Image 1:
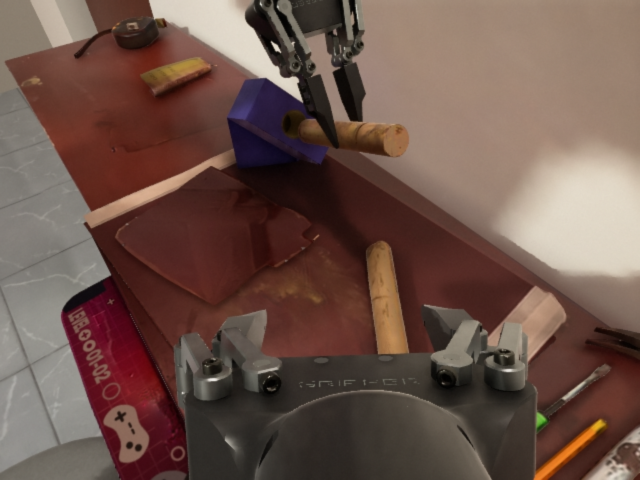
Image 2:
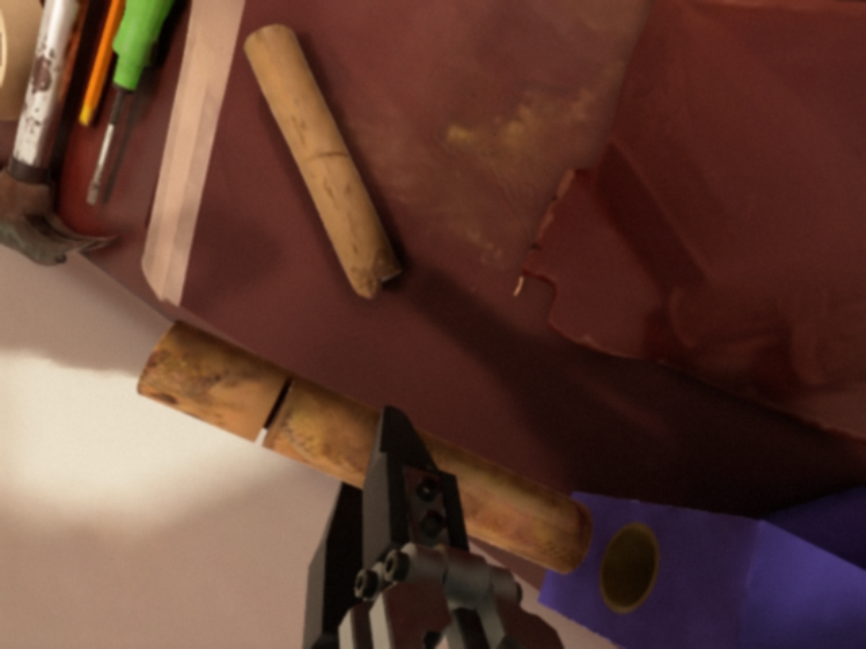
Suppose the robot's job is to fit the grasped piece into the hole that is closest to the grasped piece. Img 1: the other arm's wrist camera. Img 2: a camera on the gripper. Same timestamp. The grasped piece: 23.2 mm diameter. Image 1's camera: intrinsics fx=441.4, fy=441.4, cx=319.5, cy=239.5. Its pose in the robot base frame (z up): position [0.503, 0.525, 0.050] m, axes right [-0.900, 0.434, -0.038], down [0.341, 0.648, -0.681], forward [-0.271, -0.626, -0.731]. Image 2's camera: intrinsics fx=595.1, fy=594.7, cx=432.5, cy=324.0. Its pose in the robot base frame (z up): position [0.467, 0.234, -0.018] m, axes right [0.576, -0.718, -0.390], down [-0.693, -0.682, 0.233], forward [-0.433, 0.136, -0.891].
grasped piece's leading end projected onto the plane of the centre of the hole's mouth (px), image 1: (300, 130)
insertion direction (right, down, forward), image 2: [0.87, 0.45, 0.19]
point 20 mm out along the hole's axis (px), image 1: (303, 125)
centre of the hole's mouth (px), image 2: (627, 566)
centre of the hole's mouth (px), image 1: (294, 124)
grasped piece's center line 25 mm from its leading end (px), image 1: (320, 132)

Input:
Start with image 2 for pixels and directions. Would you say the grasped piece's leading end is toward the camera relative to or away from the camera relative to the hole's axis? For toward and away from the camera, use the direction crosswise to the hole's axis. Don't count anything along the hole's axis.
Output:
away

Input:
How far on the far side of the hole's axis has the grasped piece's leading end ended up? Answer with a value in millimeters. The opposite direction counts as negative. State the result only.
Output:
9.0
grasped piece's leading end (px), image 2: (572, 538)
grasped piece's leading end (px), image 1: (308, 131)
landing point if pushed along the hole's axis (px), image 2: (612, 556)
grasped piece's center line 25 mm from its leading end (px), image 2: (507, 509)
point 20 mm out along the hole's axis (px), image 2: (575, 542)
